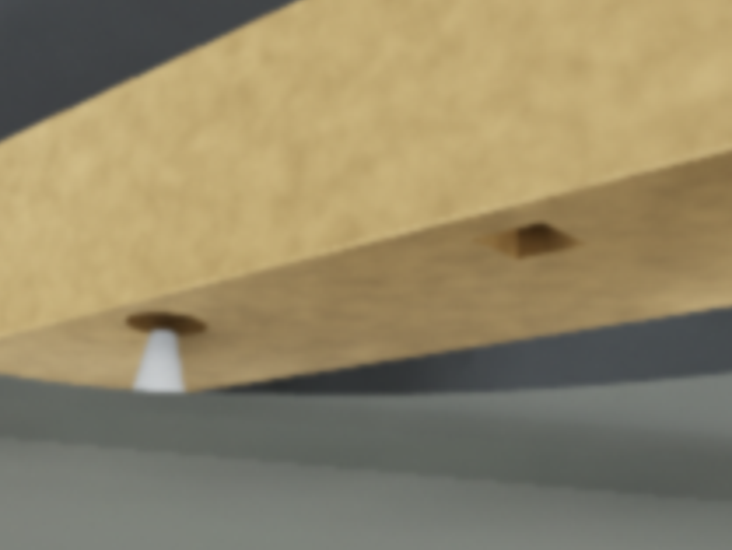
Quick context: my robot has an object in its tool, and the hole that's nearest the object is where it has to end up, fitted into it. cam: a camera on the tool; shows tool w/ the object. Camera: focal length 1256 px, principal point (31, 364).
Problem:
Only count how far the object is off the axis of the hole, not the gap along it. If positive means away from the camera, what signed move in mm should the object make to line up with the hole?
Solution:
-3.4 mm
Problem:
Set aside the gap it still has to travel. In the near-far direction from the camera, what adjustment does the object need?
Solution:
Move it nearer the camera.
